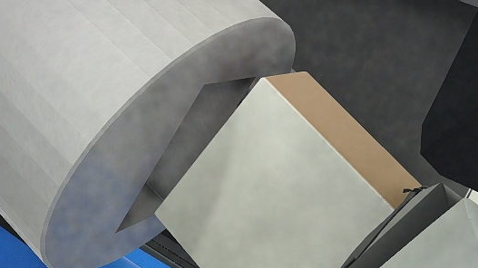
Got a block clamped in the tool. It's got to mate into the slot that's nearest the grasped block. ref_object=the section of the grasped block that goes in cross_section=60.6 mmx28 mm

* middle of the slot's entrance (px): (184, 155)
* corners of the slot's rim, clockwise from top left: (204, 84), (256, 76), (170, 207), (114, 233)
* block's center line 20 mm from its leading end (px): (270, 189)
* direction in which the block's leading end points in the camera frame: [-0.66, -0.73, 0.20]
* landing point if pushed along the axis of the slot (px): (205, 121)

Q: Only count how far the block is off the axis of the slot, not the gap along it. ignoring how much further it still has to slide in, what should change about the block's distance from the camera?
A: make it farther

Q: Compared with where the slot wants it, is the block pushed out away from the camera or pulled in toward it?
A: Pulled in

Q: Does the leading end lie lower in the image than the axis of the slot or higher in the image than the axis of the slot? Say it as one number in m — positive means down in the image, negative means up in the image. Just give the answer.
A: -0.0126

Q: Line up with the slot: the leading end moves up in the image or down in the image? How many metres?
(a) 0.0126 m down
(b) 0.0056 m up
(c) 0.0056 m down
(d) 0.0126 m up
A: a

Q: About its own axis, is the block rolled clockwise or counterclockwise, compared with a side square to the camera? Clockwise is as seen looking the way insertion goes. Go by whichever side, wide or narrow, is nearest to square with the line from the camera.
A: counterclockwise

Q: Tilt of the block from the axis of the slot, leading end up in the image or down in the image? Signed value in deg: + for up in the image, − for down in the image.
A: 5

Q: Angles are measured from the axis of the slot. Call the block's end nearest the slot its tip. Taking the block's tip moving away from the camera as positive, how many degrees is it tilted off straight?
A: -2°

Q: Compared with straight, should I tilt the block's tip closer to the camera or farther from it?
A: Farther from the camera.

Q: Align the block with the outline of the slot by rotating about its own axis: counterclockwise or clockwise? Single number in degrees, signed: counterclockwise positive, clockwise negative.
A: 0
